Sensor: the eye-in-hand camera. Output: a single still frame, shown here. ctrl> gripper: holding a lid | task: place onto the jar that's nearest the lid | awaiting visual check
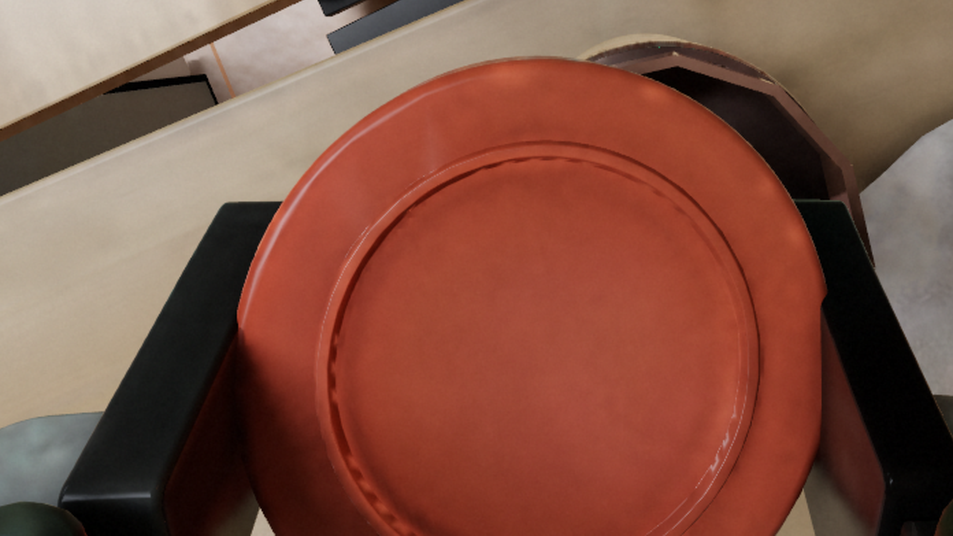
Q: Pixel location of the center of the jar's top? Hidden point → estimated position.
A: (669, 258)
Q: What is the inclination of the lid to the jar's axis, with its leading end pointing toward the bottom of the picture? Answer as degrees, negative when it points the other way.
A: 4
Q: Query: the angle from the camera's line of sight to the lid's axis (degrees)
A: 14°
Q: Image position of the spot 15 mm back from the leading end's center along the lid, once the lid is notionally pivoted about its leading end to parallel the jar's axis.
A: (517, 366)
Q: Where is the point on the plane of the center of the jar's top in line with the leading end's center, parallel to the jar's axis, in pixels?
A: (547, 281)
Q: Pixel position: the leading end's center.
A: (535, 315)
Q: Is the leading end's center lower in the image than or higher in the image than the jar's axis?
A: lower
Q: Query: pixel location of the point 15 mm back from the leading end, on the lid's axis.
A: (537, 355)
